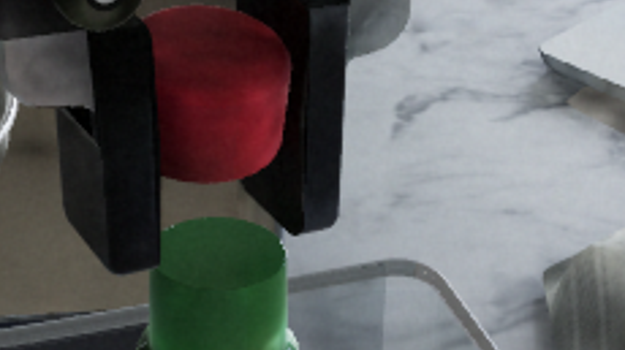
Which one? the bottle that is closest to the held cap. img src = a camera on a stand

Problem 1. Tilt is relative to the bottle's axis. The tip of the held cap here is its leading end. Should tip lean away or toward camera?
toward
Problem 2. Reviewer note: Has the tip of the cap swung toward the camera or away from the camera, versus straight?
The tip has swung 9° away from the camera.
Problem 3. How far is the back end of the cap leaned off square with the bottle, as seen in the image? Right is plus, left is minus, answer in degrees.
3°
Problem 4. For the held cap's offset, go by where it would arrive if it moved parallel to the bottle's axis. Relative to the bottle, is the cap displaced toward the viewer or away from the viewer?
Toward the viewer
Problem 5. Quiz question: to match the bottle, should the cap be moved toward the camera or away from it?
Away from it
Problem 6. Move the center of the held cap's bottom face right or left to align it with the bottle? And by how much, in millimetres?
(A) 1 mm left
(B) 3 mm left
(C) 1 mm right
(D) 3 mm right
D
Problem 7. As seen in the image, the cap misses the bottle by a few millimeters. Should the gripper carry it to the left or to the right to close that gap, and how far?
To the right, 3 mm
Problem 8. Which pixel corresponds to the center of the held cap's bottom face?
(199, 131)
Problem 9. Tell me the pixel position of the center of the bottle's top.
(217, 251)
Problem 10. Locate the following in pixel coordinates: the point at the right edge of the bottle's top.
(287, 252)
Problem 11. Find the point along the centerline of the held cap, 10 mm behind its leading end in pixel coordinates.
(203, 74)
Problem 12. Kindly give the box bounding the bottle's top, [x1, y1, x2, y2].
[149, 215, 286, 290]
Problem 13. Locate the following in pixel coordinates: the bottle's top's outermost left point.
(147, 251)
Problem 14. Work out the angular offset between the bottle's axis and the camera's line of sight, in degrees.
57 deg
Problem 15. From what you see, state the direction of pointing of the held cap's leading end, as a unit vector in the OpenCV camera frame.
[-0.16, 0.67, 0.72]
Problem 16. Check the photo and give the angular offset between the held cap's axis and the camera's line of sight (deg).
52 deg
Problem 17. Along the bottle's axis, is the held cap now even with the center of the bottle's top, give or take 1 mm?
no
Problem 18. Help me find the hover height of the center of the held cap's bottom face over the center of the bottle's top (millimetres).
22 mm
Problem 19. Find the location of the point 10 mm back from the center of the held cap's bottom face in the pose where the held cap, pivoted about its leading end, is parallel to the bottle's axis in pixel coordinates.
(198, 67)
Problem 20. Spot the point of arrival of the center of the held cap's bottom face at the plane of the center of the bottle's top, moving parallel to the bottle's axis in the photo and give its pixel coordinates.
(200, 260)
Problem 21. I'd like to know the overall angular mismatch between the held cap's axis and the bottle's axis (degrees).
10 deg
